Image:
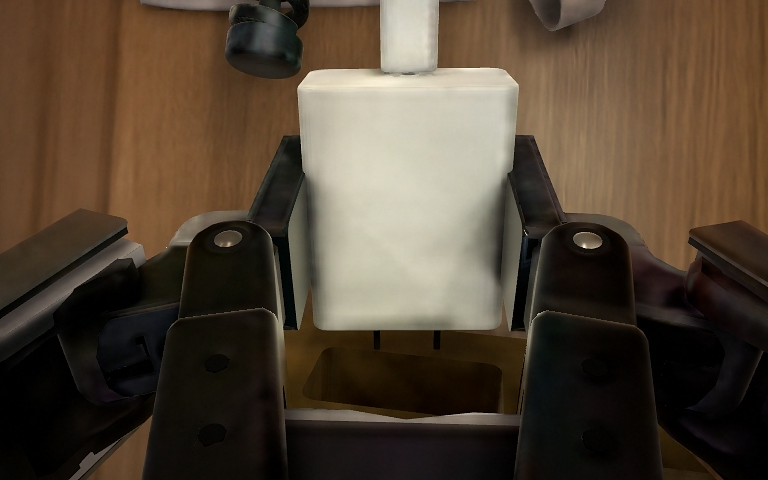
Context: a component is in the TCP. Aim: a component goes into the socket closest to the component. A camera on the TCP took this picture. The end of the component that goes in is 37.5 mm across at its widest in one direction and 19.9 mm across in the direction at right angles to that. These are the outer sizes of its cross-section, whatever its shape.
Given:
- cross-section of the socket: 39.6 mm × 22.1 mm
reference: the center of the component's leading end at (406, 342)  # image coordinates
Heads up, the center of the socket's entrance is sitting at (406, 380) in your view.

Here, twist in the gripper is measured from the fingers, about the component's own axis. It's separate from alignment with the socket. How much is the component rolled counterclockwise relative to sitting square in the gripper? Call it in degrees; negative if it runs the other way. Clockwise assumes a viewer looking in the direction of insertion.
+1
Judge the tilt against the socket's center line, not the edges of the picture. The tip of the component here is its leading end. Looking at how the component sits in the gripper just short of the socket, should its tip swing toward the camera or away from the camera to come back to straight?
Its tip should swing 6° toward the camera.
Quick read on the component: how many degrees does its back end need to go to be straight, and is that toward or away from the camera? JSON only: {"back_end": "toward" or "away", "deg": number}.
{"back_end": "away", "deg": 6}
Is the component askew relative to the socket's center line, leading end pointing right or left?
Right
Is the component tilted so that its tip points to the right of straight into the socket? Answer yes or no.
yes
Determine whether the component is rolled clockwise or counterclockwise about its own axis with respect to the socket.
Counterclockwise
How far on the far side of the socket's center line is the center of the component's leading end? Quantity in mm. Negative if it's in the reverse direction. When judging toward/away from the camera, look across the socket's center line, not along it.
+7.8
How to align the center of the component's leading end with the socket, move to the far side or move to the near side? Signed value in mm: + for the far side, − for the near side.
-7.8
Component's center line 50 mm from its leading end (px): (406, 110)
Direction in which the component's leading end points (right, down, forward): [0.01, 0.91, 0.41]
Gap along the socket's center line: 4.7 mm
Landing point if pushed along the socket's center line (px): (405, 361)
